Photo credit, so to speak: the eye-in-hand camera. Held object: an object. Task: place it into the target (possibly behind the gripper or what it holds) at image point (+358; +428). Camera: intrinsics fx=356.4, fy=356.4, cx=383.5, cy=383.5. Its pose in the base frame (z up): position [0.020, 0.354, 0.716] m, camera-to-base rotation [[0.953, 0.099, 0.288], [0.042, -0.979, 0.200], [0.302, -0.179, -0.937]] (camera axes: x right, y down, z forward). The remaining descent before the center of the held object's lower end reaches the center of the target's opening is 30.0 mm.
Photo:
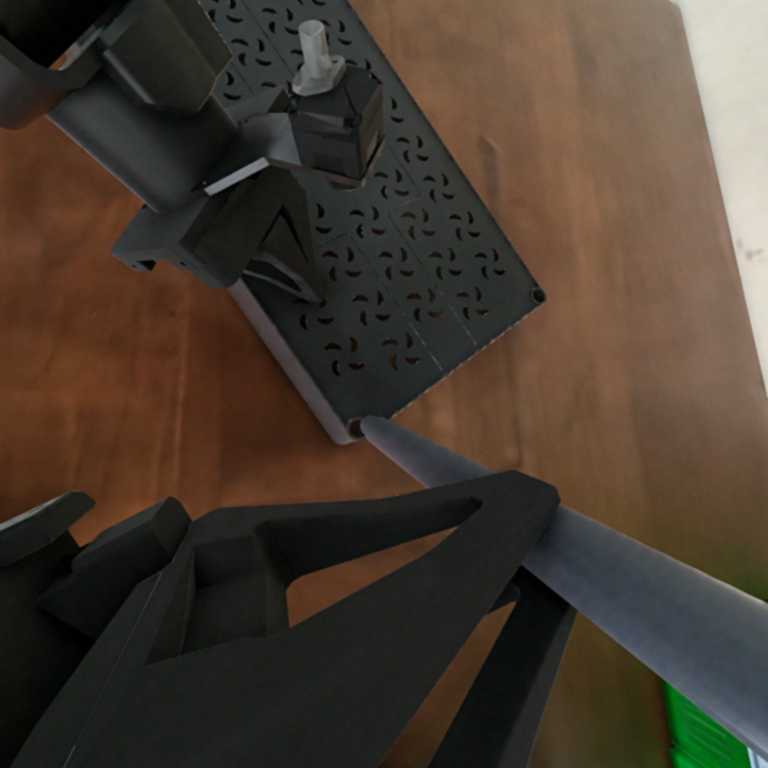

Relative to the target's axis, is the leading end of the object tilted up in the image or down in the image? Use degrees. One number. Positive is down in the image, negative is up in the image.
-13
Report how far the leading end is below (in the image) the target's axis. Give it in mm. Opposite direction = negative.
-0.2
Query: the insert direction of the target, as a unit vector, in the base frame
[0.00, 0.00, -1.00]
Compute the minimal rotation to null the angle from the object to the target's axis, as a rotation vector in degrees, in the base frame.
[-13, -1, 0]
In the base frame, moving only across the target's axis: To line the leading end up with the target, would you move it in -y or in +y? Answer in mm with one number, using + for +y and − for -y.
-0.2
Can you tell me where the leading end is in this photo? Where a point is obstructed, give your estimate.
(370,425)
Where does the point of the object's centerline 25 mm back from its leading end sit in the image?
(381,432)
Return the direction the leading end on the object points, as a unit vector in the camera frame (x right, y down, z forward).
[-0.29, -0.05, 0.95]
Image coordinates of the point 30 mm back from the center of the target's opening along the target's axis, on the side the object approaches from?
(369,425)
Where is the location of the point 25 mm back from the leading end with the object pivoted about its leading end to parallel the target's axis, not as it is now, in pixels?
(381,422)
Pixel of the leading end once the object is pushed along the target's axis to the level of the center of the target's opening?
(358,428)
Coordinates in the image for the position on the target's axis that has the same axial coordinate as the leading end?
(369,425)
